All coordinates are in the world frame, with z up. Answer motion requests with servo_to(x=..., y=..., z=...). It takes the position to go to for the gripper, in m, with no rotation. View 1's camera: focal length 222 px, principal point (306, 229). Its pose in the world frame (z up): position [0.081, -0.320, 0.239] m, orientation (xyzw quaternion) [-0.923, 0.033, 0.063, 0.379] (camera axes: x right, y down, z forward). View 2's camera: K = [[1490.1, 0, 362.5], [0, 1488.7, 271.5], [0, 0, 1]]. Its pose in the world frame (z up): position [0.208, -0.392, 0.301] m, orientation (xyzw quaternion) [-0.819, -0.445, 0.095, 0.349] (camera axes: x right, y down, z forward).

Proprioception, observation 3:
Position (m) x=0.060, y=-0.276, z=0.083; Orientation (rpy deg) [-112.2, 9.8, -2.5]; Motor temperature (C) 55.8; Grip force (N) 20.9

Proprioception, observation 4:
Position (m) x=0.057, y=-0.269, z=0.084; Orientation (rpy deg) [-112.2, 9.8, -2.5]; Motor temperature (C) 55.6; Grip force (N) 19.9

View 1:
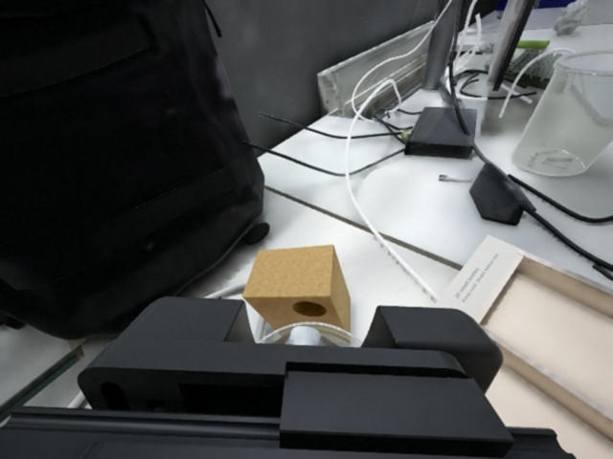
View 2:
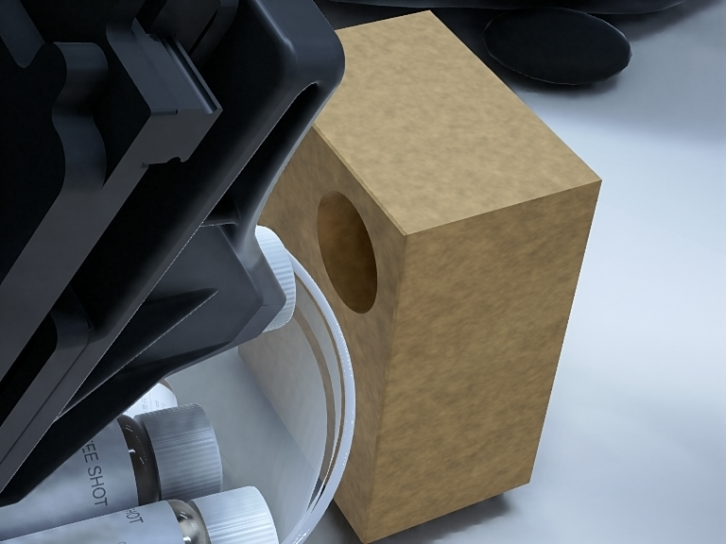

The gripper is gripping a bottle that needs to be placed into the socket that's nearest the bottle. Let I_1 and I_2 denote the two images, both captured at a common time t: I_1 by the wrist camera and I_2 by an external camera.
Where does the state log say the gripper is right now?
x=0.057, y=-0.269, z=0.084
